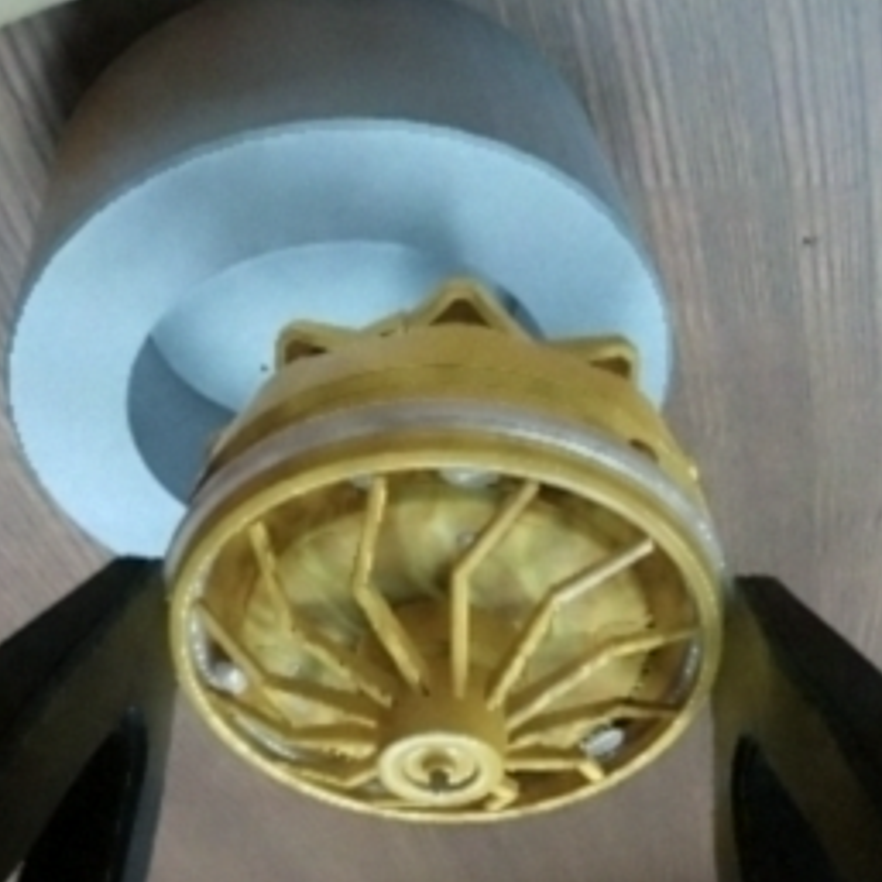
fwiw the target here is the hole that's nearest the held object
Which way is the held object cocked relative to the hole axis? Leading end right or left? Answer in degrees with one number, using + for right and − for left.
8
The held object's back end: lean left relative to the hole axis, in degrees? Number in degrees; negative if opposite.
8
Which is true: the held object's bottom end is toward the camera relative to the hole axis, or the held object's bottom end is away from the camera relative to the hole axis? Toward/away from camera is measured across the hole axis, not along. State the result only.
toward
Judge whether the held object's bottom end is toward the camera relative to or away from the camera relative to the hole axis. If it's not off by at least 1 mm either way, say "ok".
toward
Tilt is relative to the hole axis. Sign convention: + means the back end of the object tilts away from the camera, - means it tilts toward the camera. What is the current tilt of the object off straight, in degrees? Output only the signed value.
-11
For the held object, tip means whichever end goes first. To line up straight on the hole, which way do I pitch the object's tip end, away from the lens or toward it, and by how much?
Toward the lens, 11°
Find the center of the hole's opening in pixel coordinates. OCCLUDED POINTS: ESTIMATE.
(343, 415)
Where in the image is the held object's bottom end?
(449, 489)
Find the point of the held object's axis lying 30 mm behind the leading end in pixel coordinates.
(440, 714)
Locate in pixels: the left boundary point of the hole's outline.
(131, 440)
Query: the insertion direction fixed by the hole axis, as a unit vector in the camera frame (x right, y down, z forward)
[-0.11, -0.59, 0.80]
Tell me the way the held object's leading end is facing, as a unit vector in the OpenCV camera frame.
[0.05, -0.44, 0.89]
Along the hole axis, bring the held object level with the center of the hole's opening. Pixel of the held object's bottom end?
(426, 358)
